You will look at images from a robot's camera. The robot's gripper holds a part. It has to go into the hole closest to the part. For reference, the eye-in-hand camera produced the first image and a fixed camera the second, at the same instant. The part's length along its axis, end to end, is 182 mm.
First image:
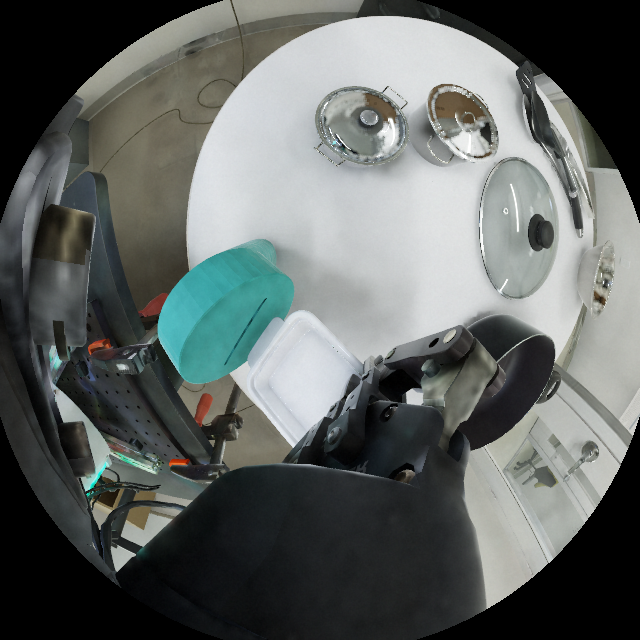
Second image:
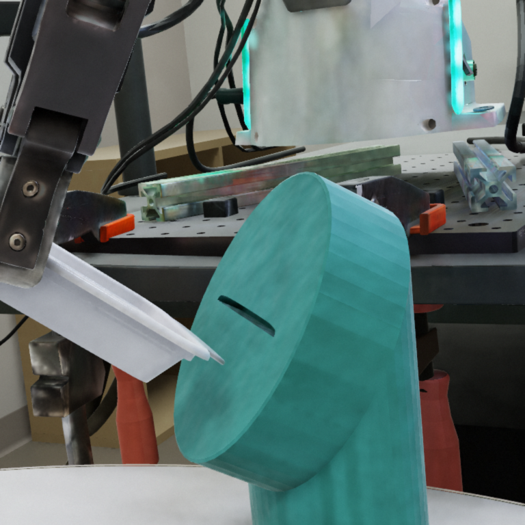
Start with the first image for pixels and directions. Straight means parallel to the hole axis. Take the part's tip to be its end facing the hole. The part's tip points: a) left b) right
b
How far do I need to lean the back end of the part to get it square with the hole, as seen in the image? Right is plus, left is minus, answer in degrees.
5°
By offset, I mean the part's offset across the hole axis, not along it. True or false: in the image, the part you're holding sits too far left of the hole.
False
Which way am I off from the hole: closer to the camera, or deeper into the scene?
Deeper into the scene.
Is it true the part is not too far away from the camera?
No
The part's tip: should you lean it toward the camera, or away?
toward
